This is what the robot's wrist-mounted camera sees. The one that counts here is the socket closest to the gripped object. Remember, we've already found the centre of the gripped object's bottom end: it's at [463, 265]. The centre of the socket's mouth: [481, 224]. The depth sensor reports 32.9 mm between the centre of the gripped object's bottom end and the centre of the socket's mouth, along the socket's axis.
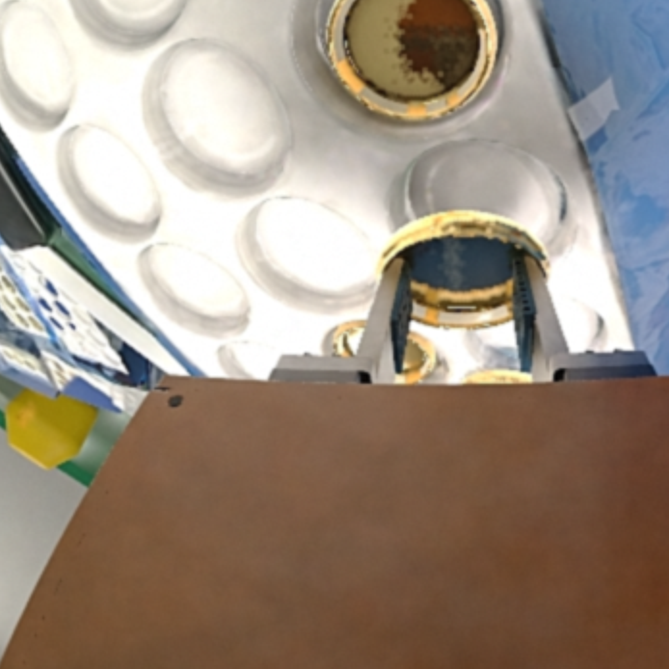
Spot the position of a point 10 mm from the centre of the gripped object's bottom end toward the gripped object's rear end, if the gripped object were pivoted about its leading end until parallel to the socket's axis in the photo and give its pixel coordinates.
[459, 283]

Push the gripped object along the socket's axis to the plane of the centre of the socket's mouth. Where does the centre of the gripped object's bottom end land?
[472, 214]

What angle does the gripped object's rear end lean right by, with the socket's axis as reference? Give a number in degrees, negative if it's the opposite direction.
8

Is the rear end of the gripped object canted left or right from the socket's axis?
Right

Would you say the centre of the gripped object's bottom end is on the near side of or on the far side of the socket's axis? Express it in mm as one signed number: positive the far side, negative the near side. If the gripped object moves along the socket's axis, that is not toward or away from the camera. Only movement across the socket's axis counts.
-5

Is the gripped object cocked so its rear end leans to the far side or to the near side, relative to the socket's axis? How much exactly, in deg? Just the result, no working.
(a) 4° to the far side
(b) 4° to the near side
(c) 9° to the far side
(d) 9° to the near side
c

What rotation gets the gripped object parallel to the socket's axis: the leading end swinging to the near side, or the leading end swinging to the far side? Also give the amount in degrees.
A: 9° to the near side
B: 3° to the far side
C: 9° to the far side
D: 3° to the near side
C
